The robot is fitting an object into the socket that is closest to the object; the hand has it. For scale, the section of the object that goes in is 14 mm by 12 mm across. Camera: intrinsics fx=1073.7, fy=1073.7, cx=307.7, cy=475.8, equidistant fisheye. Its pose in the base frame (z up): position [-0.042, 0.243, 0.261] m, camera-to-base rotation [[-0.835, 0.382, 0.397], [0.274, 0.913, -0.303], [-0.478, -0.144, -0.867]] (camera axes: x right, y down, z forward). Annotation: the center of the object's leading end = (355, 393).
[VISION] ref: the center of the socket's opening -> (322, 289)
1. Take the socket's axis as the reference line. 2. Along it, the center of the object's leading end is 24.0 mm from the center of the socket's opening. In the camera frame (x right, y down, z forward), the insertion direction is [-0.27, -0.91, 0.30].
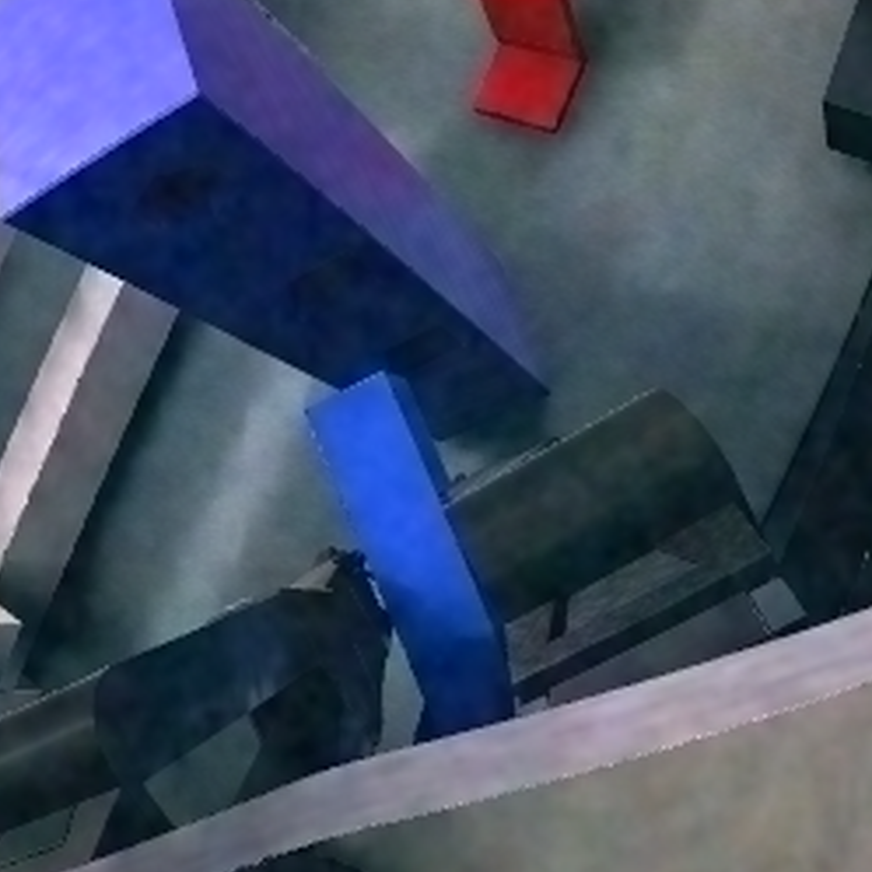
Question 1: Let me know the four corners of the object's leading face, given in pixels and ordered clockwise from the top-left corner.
(302, 409), (384, 369), (405, 377), (329, 414)

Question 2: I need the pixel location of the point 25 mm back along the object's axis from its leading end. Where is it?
(418, 542)

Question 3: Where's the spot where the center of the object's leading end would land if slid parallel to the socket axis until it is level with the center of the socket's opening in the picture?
(312, 262)

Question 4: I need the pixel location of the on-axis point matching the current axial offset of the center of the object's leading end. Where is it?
(363, 414)

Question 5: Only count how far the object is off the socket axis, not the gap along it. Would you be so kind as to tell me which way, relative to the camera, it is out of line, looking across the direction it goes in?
Toward the camera

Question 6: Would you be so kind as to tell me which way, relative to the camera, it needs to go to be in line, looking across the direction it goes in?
Away from the camera

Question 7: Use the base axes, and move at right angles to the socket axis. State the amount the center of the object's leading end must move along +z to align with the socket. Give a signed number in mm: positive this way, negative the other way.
-9.8

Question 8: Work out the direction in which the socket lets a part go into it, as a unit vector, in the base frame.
[0.00, -1.00, 0.00]

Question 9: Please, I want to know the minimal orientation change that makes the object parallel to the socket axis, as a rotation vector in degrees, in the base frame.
[10, 0, -2]

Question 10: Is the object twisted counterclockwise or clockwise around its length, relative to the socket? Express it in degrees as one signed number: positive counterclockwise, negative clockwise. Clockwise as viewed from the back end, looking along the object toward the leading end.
-3.1

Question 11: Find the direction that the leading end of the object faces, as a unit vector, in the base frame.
[0.03, -0.98, 0.17]

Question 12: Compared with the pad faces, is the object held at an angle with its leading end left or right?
Right

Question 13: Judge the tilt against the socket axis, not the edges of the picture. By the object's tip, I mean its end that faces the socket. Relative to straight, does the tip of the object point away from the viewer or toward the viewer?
toward

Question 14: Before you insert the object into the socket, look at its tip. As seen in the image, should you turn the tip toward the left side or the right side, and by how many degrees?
The right side, 5.0 degrees

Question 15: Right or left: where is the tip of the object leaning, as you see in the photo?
left
